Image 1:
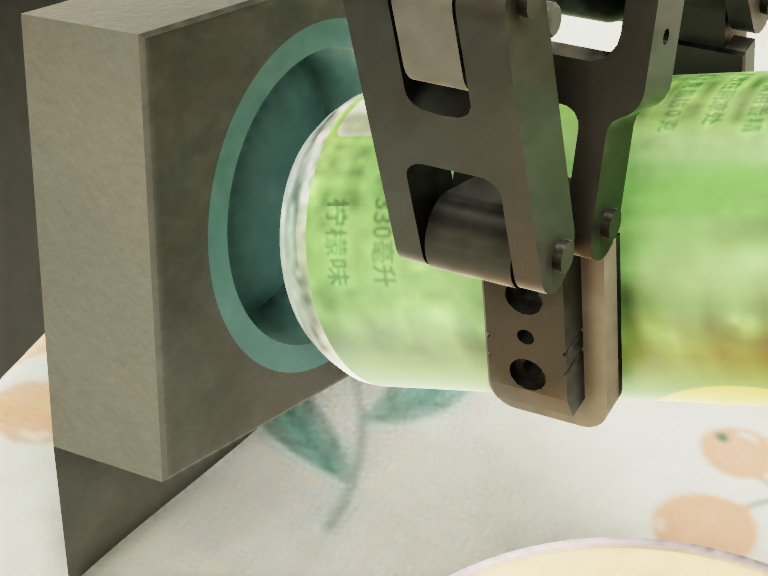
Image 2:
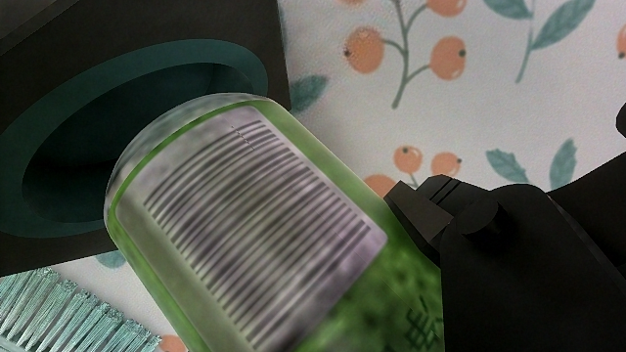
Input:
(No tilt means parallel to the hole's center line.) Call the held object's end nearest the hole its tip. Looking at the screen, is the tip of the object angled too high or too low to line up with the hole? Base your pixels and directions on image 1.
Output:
Too low

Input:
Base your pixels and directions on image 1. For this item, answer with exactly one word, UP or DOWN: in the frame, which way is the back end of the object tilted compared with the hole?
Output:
UP

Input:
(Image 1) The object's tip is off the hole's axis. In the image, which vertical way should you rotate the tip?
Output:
Up

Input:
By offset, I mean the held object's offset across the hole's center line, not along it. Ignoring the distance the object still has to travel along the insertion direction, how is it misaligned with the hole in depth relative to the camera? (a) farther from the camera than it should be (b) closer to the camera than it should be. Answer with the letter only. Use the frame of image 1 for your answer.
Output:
a

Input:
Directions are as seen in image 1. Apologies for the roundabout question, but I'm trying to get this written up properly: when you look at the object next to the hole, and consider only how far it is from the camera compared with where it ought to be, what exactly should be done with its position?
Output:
Move it closer to the camera

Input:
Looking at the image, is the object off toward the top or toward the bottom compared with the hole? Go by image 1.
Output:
It's off toward the bottom of the image.

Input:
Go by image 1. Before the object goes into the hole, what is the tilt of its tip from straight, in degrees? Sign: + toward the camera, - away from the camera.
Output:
-2°

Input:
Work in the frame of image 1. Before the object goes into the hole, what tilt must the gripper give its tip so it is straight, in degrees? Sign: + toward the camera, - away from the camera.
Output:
+2°

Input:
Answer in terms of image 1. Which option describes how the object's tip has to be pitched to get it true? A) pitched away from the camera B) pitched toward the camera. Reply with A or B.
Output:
B
